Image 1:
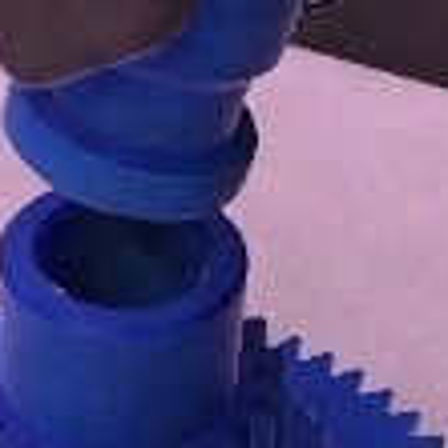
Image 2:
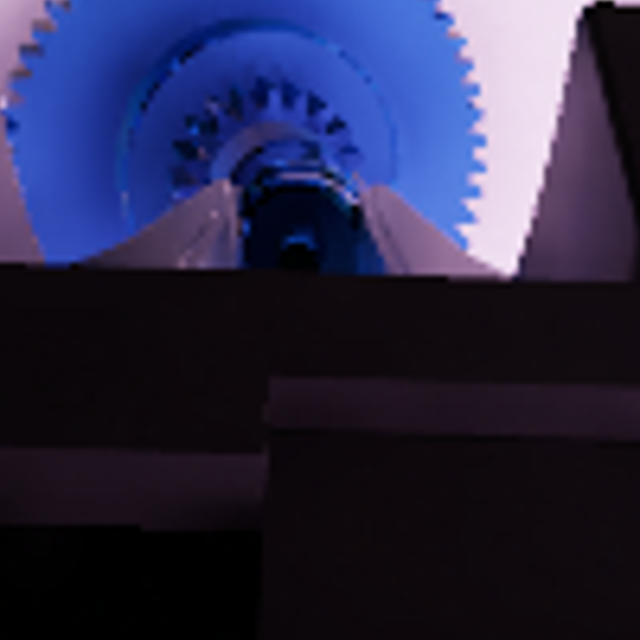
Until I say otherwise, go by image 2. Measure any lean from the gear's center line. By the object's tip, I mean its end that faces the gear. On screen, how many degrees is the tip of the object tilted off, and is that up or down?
8°, down
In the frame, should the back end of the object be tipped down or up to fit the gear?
down
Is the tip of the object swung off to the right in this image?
Yes.
